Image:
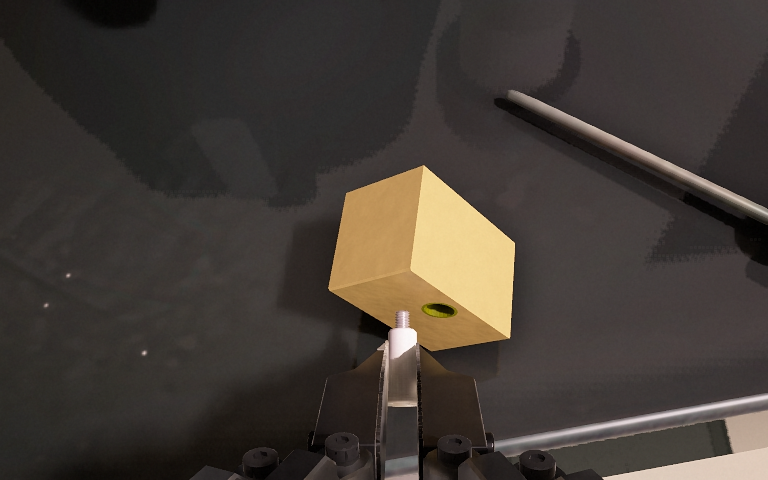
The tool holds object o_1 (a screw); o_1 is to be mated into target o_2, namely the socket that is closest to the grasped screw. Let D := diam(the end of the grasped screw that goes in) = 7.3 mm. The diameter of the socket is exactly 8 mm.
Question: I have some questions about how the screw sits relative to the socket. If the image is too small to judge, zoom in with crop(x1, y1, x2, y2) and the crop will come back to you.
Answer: crop(300, 240, 530, 470)
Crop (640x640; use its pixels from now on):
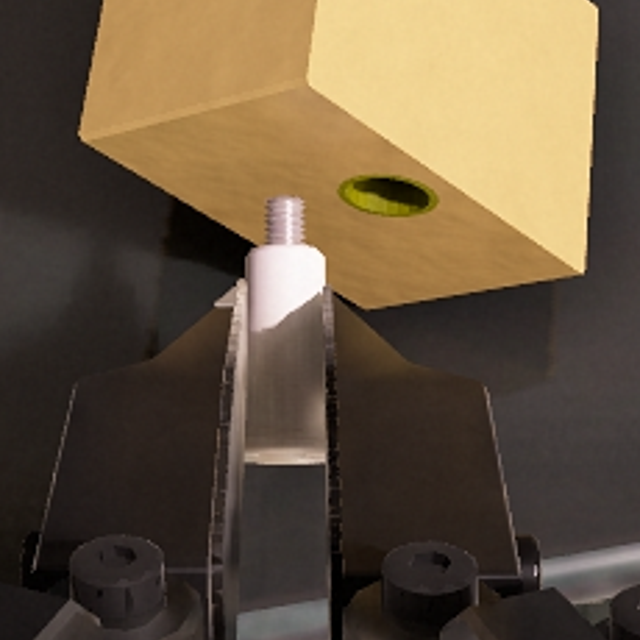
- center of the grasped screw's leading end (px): [284, 197]
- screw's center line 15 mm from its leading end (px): [284, 361]
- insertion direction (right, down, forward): [0.13, -0.87, 0.48]
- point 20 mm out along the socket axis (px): [366, 398]
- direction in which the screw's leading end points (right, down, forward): [0.01, -0.95, 0.32]
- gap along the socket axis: 4 mm
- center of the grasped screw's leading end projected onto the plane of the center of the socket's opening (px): [289, 158]
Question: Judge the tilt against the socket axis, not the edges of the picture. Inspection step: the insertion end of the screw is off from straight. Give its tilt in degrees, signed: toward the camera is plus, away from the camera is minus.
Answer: 10.5°
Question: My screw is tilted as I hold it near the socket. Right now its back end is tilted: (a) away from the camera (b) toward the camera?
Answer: a
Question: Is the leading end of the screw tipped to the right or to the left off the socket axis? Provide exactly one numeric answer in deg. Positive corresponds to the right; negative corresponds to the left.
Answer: -7.0
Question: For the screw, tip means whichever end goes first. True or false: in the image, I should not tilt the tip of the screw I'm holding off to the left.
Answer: True
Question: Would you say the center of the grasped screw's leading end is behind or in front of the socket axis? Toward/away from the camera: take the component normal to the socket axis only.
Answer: in front
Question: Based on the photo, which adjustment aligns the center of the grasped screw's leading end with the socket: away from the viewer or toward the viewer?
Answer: away
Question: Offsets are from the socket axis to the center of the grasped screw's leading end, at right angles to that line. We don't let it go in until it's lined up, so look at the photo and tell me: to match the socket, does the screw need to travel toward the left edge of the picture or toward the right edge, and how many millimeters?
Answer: Toward the right edge, 10 mm
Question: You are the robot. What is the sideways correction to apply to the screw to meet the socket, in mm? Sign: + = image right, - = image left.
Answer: +10 mm
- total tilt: 12.6°
